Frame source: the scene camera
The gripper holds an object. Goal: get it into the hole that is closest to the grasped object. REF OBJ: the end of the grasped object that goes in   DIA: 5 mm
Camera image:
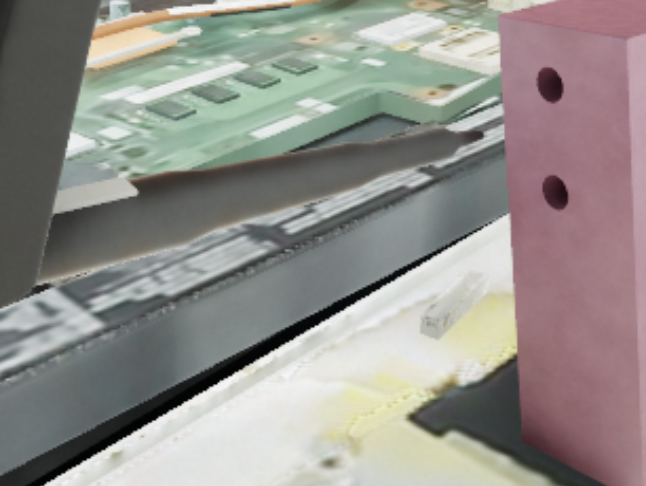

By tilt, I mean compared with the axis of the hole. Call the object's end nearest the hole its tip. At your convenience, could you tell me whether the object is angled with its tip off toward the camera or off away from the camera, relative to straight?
Away
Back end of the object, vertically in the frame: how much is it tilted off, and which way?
4°, up
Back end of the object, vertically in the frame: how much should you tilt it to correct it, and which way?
4°, down
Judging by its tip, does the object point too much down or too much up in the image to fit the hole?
down
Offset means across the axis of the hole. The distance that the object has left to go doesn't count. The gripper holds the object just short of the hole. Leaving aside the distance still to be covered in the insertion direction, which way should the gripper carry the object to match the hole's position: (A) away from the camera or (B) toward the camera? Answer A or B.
B
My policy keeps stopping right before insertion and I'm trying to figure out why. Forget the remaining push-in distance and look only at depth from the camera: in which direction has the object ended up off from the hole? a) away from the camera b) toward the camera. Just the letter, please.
a
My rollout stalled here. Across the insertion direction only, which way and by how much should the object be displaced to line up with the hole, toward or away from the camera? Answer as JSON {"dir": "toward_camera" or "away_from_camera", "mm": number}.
{"dir": "toward_camera", "mm": 1}
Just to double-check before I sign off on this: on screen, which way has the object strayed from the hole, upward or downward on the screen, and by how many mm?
Downward, 4 mm
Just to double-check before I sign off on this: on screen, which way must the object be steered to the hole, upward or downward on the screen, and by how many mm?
Upward, 4 mm
